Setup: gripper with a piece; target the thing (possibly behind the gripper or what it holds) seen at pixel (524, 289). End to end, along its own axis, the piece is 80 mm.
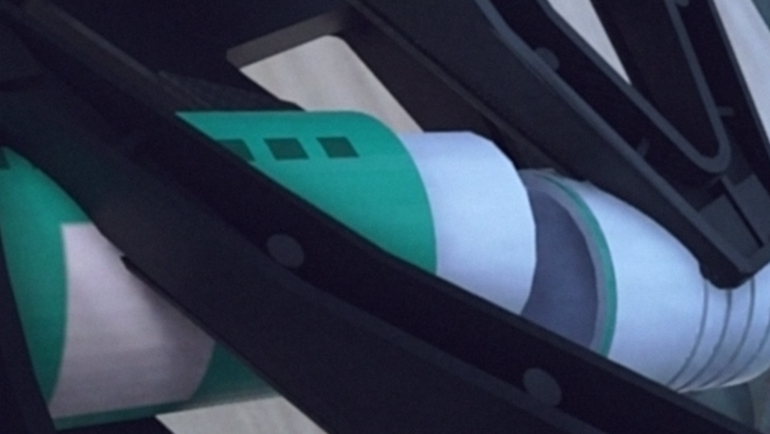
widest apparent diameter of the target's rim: 207 px
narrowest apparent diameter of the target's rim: 137 px
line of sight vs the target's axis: 49°
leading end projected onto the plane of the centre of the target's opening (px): (582, 232)
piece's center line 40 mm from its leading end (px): (60, 269)
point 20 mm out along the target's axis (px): (365, 303)
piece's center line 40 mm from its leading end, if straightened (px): (57, 262)
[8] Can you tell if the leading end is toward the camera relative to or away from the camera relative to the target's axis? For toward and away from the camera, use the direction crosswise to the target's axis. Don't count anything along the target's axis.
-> toward
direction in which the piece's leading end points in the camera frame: [0.84, -0.02, 0.54]
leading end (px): (461, 239)
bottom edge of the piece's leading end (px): (472, 347)
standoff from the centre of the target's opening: 15.1 mm
